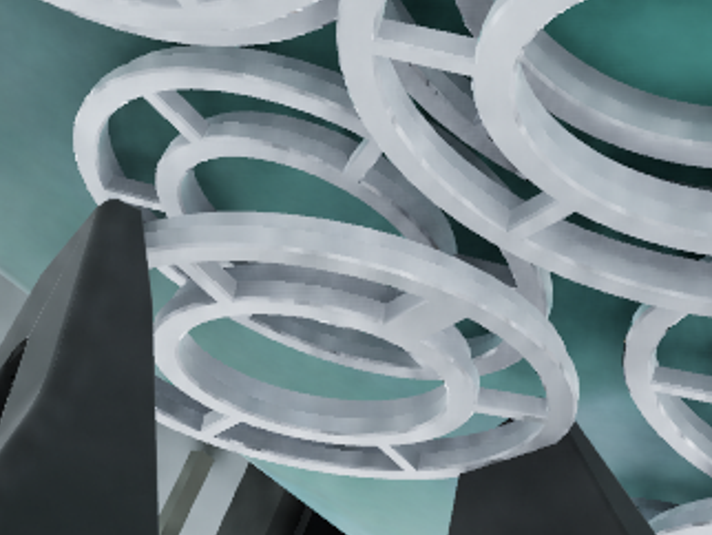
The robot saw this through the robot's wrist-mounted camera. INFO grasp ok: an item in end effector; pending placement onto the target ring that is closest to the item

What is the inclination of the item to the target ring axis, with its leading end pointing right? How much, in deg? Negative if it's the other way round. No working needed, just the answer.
-12.1
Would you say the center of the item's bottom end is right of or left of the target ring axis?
Right
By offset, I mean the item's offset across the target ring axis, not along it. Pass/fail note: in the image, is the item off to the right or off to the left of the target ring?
Off to the right
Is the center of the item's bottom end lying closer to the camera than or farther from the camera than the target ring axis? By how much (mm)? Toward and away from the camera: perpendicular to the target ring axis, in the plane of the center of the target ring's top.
3.2 mm farther
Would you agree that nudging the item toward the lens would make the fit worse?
No
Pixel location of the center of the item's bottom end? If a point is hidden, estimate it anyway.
(318, 340)
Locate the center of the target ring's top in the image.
(299, 243)
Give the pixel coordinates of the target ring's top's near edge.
(354, 113)
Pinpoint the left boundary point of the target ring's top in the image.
(70, 134)
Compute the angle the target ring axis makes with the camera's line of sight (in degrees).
62.8
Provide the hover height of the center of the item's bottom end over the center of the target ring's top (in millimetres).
7.5
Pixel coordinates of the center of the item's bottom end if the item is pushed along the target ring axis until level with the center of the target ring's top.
(346, 280)
